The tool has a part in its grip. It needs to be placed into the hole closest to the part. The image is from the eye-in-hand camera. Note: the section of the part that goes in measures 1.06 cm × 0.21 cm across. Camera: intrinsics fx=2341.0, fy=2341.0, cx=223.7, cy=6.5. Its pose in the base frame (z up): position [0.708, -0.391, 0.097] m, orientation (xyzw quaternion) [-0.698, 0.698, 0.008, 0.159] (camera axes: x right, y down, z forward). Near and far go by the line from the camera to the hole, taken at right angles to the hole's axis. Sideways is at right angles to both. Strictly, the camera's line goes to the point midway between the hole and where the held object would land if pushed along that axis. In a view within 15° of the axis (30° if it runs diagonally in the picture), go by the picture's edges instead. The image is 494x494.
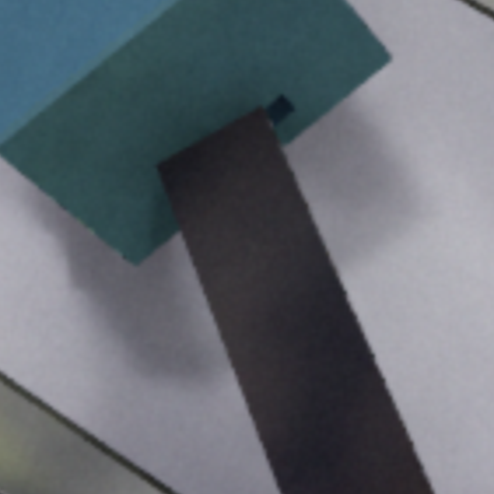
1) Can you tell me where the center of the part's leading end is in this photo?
(211, 138)

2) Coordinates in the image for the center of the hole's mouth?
(237, 143)

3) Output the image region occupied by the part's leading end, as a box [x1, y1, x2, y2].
[152, 105, 269, 171]

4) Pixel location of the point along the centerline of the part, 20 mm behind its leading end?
(290, 325)

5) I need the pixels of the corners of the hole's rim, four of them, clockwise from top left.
(178, 178), (282, 94), (296, 109), (193, 191)

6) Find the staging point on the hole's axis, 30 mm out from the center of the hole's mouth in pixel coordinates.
(420, 397)

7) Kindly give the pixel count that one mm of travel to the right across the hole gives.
11.5

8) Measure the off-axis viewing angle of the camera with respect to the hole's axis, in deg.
55°

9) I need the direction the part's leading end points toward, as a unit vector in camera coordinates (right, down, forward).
[-0.32, -0.71, 0.62]

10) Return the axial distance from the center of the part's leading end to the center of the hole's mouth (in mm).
0.4 mm

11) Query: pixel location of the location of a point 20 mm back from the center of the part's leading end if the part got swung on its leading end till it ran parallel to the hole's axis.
(329, 304)

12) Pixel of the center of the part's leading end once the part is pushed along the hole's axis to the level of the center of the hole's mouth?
(209, 135)

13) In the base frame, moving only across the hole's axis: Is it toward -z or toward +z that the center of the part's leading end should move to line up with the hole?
-z

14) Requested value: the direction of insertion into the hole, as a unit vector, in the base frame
[0.74, 0.59, -0.33]

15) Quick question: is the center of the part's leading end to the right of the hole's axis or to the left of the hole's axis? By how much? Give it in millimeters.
Left, 1.6 mm

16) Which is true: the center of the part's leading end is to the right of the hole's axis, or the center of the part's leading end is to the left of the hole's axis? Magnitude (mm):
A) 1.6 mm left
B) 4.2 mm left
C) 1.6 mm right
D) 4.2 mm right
A

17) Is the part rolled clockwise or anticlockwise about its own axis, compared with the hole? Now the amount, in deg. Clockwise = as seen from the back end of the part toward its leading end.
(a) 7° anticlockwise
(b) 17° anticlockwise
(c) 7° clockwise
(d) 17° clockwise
c

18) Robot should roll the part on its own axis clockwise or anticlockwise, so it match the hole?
anticlockwise

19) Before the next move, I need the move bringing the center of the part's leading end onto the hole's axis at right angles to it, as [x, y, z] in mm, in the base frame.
[-0.2, -1.7, -3.4]

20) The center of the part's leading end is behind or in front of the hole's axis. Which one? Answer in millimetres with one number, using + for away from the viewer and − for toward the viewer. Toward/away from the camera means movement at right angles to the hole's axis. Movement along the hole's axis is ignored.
-3.4

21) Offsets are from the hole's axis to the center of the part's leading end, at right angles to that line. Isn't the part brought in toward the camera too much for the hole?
Yes
